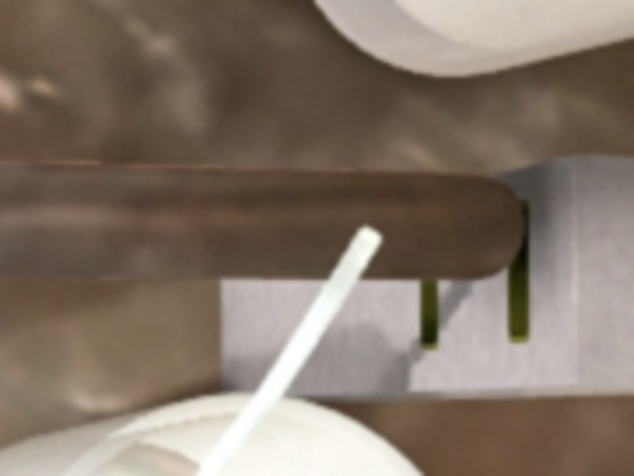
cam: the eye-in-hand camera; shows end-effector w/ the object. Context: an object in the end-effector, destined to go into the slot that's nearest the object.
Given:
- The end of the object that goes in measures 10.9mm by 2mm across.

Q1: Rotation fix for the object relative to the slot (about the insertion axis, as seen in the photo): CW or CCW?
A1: CCW
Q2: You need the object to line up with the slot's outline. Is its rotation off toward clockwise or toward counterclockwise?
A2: It's off toward clockwise.
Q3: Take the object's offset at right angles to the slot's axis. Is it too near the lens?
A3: Yes
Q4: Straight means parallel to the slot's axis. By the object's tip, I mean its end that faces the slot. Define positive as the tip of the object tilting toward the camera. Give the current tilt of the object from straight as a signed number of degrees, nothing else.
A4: -2
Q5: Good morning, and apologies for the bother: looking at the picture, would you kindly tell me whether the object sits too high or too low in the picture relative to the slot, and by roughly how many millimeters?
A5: Too high, by 4.6 mm
